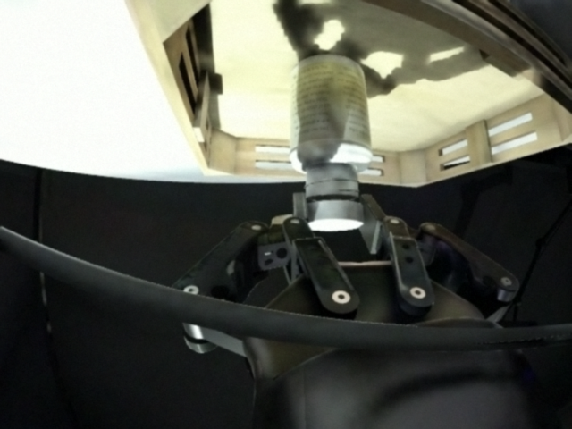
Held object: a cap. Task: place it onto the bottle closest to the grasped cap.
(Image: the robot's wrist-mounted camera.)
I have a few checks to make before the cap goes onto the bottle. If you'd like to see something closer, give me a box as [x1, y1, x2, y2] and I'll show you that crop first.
[280, 160, 380, 260]
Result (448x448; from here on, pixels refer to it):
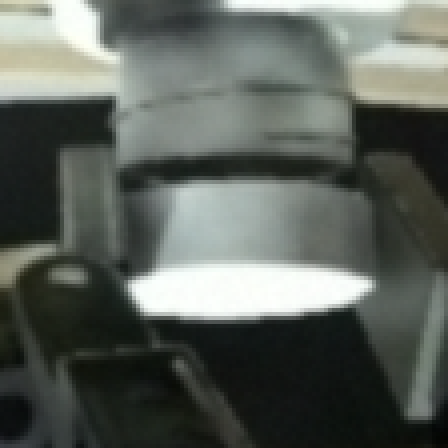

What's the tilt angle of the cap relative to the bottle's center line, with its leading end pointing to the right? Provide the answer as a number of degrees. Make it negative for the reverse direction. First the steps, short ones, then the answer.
Leading end at [235, 216]
10 mm back along its center line: [237, 286]
If it were straight, that would be at [235, 287]
The difference has a component of 1.3 px to the right
At about 7.09 px/mm, that's 1.3 / 7.09 = 0.2 mm
Its tail end leans asin(0.2 / 10) = 1° that way, so its leading end points to the left
So: -1

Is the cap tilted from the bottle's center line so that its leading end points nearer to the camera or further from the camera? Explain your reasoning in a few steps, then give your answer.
If it were straight, the cap would be seen about 84° from end-on
It's seen about 76° from end-on
Its tail end leans 84 - 76 = 8° nearer to the camera, so its leading end points further from the camera
So: further
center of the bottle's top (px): [234, 171]
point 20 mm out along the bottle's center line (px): [236, 308]
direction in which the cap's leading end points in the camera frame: [0.01, -0.98, 0.22]
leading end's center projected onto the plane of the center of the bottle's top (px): [234, 166]
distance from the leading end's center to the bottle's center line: 4.7 mm
